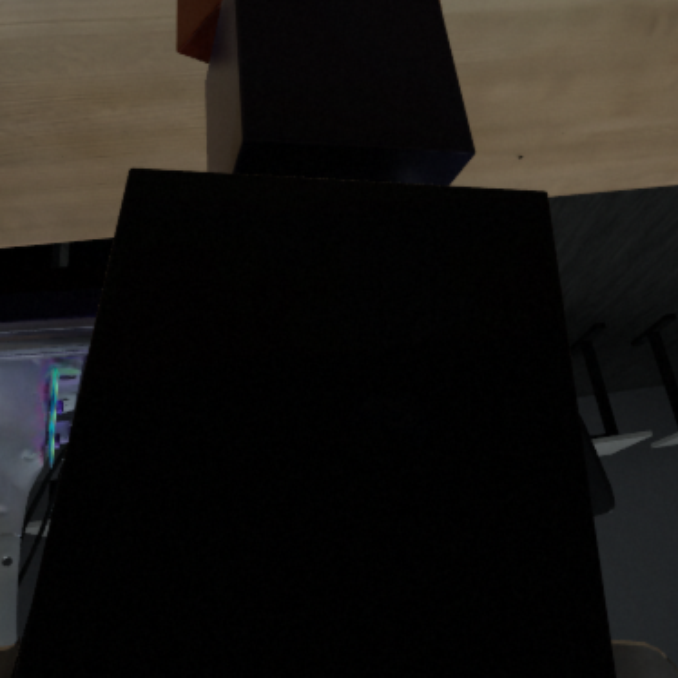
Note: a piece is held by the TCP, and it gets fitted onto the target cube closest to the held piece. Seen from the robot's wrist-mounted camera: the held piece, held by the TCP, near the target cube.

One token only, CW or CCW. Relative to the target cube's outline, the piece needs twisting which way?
CW
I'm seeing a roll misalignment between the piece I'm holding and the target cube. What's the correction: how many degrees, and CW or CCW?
12° CW
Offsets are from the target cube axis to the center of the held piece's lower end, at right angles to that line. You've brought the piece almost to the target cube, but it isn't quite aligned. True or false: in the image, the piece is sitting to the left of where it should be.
True
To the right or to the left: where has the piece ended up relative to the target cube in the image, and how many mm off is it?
To the left, 1.7 mm
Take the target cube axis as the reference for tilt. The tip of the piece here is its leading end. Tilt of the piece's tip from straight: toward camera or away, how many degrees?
Away, 3°
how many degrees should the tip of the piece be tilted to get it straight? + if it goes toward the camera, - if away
+3°
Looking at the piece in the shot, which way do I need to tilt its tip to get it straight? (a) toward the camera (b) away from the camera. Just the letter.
a
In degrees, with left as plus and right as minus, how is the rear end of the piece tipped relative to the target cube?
+8°
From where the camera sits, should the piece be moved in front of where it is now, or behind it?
behind
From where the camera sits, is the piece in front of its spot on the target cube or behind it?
in front
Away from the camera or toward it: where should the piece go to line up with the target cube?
Away from it
